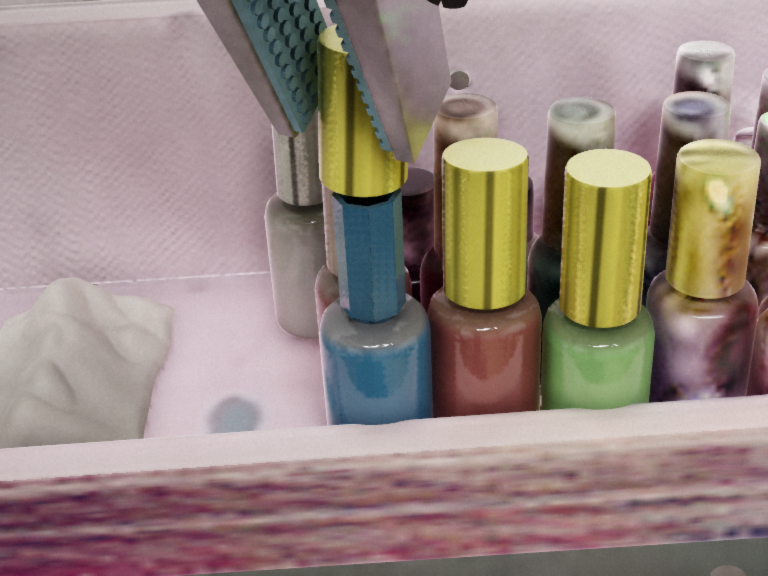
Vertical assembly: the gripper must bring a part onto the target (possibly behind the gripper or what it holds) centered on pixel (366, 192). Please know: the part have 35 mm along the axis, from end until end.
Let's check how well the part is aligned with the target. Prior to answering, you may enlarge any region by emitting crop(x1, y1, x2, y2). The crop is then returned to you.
crop(270, 50, 450, 230)
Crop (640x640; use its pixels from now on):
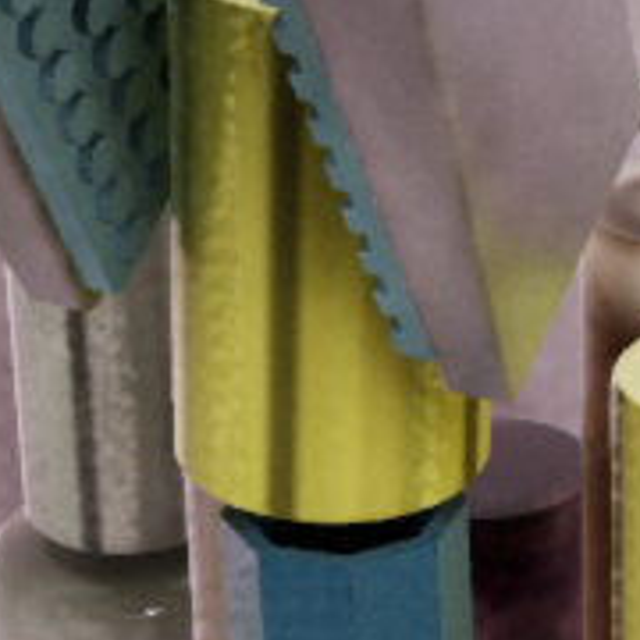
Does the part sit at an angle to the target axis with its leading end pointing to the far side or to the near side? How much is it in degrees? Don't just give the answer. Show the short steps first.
Leading end at [331, 450]
10 mm back along its center line: [332, 315]
If it were straight, that would be at [323, 314]
The difference has a component of 0.4 px to the near side
At about 6.7 px/mm, that's 0.4 / 6.7 = 0.1 mm
Its rear end leans asin(0.1 / 10) = 1° that way, so its leading end points to the far side
Answer: 1 degree to the far side
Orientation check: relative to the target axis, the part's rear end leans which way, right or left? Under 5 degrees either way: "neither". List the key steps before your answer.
Leading end at [331, 450]
10 mm back along its center line: [332, 315]
If it were straight, that would be at [323, 314]
The difference has a component of 8.9 px right
At about 15.26 px/mm, that's 8.9 / 15.26 = 0.6 mm
Its rear end leans asin(0.6 / 10) = 3° that way, so its leading end points left
Answer: neither
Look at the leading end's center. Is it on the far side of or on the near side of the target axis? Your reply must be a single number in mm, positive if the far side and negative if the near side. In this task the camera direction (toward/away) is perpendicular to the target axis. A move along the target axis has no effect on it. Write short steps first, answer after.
Leading end at [331, 450], target at [343, 507]
Gap along the axis ≈ 2.1 mm
Pushed straight on, it lands at [333, 478]
Its miss has a component of 29.4 px to the far side
Scale that way ≈ 7.11 px/mm
Offset = 29.4 / 7.11 = 4.1 mm
Answer: +4.1
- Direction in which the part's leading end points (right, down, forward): [-0.01, 0.84, 0.55]
